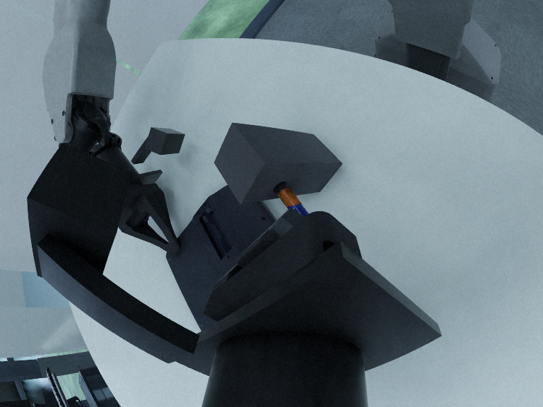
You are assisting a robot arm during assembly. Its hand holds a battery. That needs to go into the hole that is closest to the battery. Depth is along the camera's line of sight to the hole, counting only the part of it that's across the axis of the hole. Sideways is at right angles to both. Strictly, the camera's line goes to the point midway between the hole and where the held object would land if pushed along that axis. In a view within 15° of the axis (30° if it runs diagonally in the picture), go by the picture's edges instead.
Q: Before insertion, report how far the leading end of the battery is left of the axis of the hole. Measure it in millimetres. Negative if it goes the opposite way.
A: -0.1
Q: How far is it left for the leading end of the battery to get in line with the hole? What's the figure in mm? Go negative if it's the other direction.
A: +0.1
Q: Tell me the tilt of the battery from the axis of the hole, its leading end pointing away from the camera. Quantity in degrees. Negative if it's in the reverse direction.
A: -10
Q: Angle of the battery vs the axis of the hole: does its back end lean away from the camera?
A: yes
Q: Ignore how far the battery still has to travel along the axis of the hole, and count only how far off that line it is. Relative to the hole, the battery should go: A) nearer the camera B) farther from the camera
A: A
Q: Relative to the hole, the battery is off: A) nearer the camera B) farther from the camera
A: B
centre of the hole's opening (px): (279, 187)
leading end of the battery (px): (282, 190)
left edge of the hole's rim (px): (273, 192)
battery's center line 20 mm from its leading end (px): (298, 211)
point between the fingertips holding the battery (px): (295, 218)
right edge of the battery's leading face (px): (287, 185)
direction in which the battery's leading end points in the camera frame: [-0.58, -0.78, 0.24]
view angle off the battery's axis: 75°
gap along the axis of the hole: 0.5 mm
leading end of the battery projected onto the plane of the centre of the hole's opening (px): (281, 189)
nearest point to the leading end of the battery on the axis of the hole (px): (280, 187)
